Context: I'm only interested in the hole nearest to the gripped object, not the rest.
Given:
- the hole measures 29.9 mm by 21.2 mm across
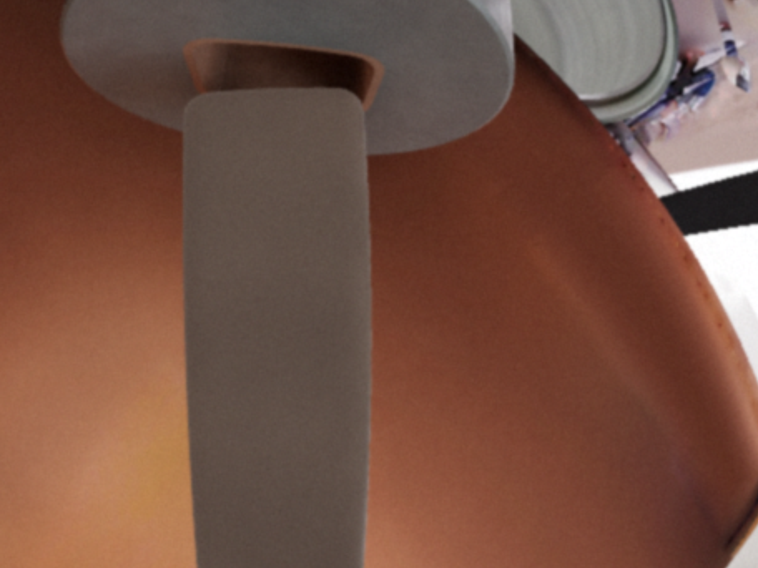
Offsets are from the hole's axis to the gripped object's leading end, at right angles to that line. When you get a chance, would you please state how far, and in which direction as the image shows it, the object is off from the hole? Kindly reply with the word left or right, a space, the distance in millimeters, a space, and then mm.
left 0.8 mm

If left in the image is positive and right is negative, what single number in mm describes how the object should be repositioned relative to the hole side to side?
-0.8 mm

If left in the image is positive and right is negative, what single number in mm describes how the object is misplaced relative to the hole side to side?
+0.8 mm

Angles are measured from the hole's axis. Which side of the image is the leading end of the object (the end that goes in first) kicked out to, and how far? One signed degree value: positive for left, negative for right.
8°

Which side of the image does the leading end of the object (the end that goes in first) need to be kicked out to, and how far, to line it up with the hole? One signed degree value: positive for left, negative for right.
-8°

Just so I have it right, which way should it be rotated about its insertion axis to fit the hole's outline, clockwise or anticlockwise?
Clockwise

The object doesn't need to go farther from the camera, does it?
Yes, it does.
